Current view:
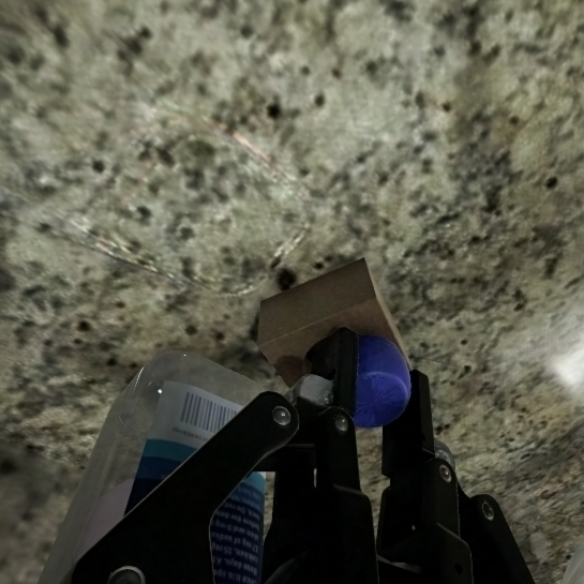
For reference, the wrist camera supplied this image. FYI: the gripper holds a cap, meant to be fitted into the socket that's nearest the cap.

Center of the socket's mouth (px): (342,364)
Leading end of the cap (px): (366,364)
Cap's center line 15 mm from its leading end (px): (370,387)
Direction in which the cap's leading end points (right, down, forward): [-0.15, -0.42, 0.89]
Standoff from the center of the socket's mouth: 3 mm
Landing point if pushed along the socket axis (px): (364,359)
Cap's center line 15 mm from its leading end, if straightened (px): (372,391)
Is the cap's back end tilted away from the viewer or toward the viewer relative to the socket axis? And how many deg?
8.8° toward
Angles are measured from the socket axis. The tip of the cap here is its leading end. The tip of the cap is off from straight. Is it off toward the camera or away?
away
